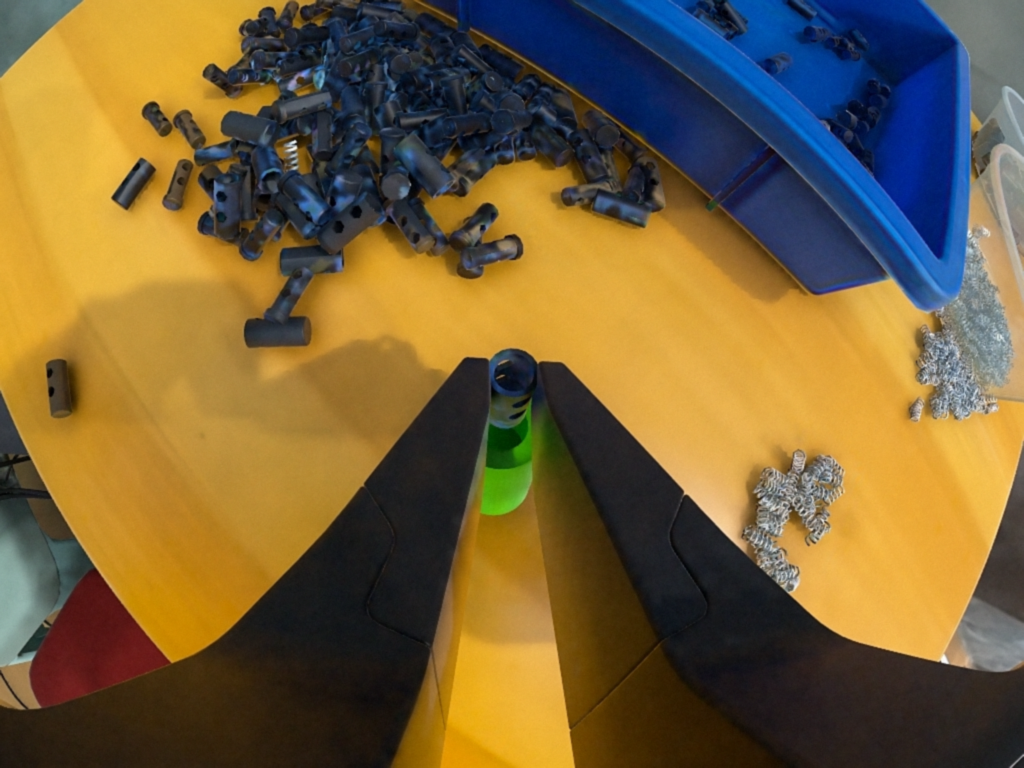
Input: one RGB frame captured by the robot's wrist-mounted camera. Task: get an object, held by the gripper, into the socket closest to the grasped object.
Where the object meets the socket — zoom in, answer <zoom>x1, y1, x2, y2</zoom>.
<zoom>410, 290, 610, 490</zoom>
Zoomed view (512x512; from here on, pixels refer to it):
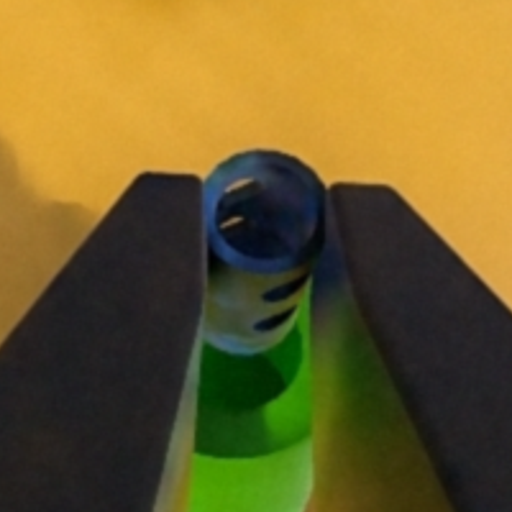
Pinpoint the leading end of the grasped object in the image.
(241, 302)
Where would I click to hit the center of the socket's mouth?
(232, 345)
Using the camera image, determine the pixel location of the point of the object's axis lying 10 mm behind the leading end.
(253, 256)
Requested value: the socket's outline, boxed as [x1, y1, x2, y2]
[161, 283, 302, 410]
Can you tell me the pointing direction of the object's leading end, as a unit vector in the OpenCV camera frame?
[-0.09, 0.36, 0.93]
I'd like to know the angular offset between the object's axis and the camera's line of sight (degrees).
19
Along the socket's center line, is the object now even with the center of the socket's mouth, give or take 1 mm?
No
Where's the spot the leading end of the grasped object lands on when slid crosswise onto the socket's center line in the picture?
(235, 323)
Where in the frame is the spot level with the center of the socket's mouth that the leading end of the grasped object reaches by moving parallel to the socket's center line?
(238, 325)
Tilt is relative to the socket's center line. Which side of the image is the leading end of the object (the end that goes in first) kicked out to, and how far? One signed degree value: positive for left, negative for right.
2°
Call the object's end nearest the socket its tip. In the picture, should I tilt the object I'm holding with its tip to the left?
No
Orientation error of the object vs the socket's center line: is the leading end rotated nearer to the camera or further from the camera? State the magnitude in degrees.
9° further
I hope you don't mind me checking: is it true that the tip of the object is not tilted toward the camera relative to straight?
Yes
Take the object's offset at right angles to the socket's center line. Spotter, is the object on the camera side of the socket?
No
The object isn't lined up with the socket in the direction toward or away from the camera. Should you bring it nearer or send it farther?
Nearer
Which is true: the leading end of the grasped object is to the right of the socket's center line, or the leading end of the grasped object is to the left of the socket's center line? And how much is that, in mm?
0.3 mm right
